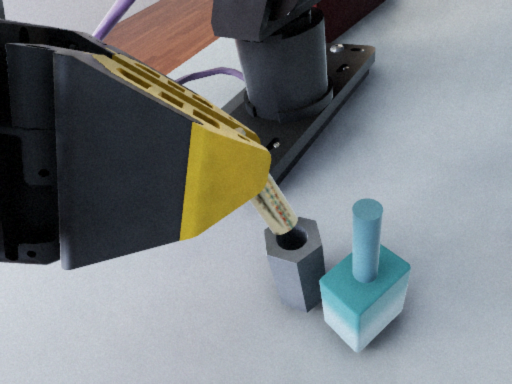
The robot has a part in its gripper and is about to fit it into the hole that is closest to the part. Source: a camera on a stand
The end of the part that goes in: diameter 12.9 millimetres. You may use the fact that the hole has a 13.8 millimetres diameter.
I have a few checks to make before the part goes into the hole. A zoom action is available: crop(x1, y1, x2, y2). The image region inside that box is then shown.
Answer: crop(220, 170, 320, 270)
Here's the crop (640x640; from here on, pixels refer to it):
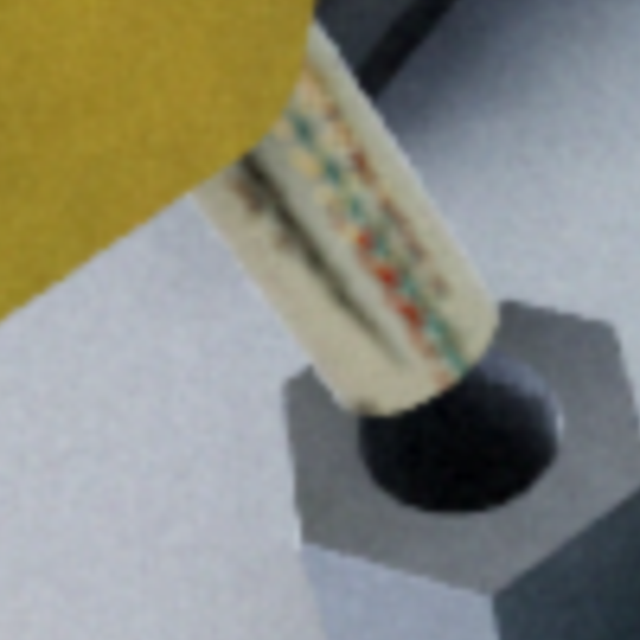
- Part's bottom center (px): (414, 346)
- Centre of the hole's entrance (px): (459, 429)
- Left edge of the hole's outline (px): (358, 449)
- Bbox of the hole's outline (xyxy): [357, 349, 562, 514]
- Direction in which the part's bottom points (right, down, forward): [0.52, 0.74, 0.42]
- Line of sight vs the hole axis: 37°
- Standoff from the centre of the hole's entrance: 6.1 mm
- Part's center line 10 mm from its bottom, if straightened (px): (392, 247)
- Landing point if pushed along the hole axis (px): (427, 402)
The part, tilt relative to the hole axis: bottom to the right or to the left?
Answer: Right
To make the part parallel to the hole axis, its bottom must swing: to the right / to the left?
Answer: Left
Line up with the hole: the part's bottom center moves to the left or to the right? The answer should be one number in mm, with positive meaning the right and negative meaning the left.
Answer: 1.8
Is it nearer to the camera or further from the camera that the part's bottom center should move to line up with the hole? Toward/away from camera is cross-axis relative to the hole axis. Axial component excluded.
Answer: Nearer
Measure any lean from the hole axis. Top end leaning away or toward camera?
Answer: away
